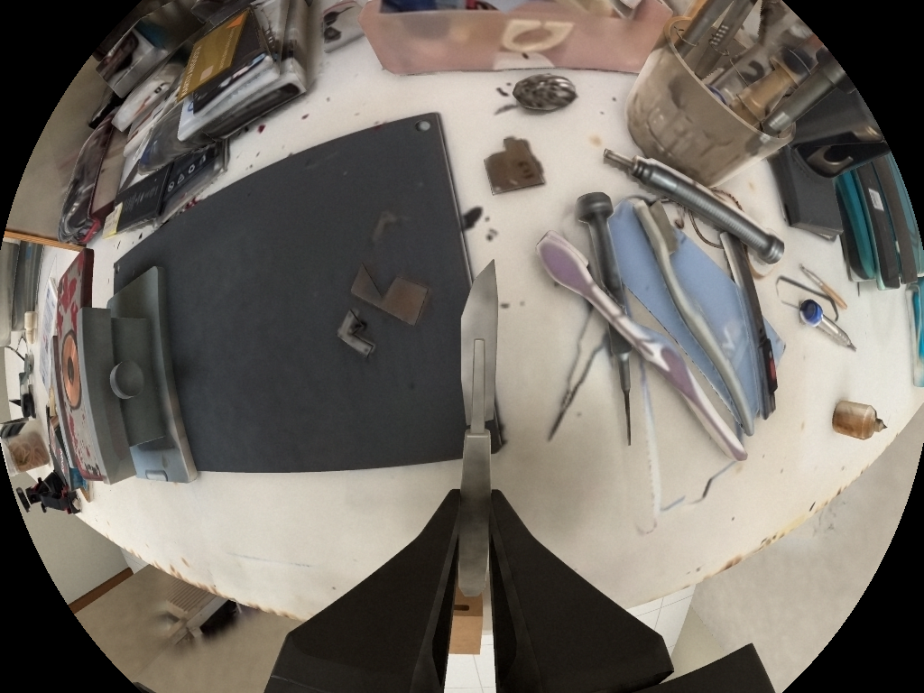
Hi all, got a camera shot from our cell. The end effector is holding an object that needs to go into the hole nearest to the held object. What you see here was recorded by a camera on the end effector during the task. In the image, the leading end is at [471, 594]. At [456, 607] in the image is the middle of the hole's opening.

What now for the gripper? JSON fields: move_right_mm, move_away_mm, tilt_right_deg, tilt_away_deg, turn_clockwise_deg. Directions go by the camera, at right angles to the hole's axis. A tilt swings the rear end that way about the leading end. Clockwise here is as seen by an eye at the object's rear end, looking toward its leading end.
{"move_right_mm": -7.2, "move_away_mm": 0.5, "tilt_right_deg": 1, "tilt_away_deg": 19, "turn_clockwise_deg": 1}
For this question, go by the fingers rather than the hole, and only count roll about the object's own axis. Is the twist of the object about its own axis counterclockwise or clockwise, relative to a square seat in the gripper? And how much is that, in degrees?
counterclockwise, 1°
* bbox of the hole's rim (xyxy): [443, 604, 469, 610]
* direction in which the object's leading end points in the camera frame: [0.00, 0.94, 0.35]
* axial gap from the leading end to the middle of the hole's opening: 10.7 mm
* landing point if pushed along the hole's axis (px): [470, 608]
